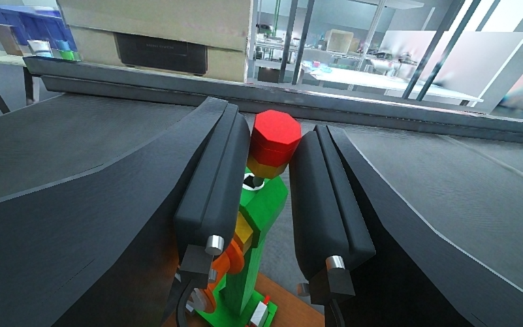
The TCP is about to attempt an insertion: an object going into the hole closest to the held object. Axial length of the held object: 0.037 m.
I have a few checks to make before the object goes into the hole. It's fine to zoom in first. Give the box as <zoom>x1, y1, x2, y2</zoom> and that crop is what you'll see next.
<zoom>190, 100, 310, 220</zoom>
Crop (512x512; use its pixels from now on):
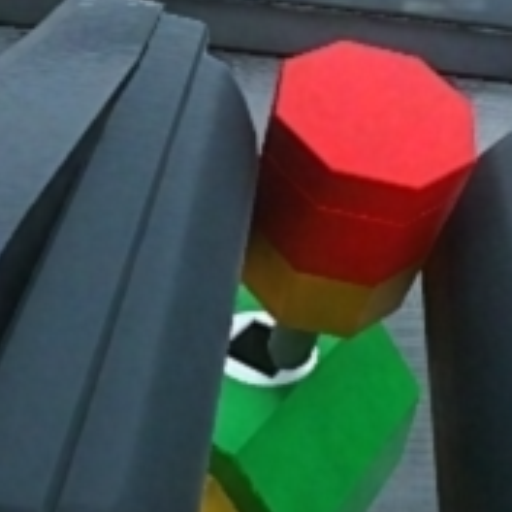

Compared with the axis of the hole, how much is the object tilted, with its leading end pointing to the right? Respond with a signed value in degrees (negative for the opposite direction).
-6

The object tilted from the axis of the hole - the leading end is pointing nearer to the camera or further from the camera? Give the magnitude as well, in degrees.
16 degrees further

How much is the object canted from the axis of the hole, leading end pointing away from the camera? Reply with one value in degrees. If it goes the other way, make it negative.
+16

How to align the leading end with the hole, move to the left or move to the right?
Left

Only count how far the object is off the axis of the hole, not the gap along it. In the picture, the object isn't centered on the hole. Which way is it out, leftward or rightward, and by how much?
Rightward, 3 mm

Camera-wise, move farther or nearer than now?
Farther

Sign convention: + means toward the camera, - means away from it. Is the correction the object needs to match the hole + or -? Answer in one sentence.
The correction is -.
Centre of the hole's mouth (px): (262, 346)
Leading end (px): (286, 358)
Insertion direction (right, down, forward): [-0.13, 0.81, 0.57]
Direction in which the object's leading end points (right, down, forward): [-0.21, 0.61, 0.76]
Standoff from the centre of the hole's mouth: 2 mm
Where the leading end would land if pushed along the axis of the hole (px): (284, 368)
